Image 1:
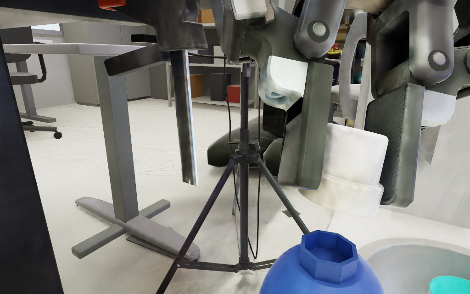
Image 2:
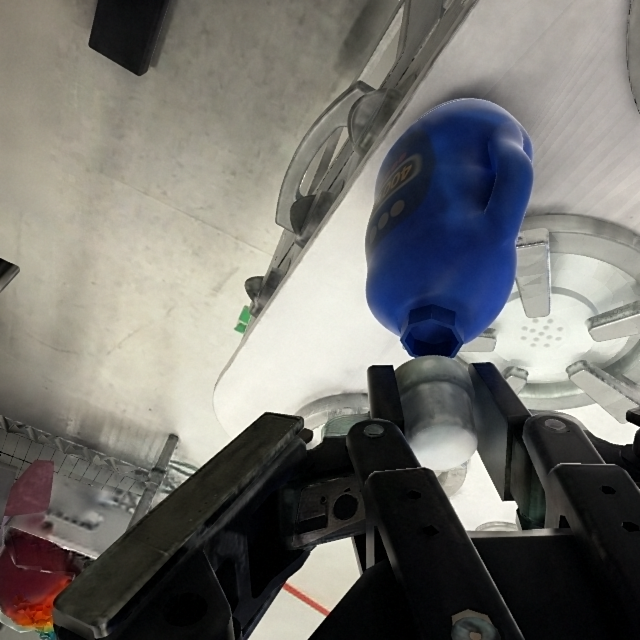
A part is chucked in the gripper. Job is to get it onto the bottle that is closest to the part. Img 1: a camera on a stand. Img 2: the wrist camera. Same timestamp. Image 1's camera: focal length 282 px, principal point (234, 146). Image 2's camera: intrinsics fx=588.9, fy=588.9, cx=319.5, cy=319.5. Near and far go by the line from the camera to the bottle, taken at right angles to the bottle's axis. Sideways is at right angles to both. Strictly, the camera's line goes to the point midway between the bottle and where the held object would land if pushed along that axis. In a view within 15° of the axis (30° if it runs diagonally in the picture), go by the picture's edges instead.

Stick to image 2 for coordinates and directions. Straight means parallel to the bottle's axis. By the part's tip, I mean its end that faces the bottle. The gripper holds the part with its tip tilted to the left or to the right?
The tip is tilted to the left.
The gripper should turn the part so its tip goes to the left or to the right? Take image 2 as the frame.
So the tip goes to the right.
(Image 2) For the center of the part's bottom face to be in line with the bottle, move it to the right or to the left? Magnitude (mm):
0 mm
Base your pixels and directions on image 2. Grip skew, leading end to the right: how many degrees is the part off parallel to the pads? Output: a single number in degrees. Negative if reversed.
-1
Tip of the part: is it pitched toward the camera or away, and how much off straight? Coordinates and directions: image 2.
Away, 8°
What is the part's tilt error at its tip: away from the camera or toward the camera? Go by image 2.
The tip is off by 8° away from the camera.
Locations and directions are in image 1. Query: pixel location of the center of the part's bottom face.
(334, 200)
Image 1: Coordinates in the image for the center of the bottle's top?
(328, 246)
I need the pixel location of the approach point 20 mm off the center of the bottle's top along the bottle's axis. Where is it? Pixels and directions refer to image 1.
(335, 193)
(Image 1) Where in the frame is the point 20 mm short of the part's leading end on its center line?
(352, 140)
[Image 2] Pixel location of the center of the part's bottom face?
(427, 386)
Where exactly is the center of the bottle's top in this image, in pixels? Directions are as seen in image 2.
(431, 342)
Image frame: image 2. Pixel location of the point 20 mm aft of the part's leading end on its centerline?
(439, 437)
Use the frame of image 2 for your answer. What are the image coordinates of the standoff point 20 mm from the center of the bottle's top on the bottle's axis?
(427, 391)
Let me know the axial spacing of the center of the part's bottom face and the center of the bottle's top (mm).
18 mm
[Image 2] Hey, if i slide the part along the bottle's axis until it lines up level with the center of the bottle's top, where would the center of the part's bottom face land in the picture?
(431, 342)
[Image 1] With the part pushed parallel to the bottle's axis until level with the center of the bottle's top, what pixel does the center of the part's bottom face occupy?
(328, 246)
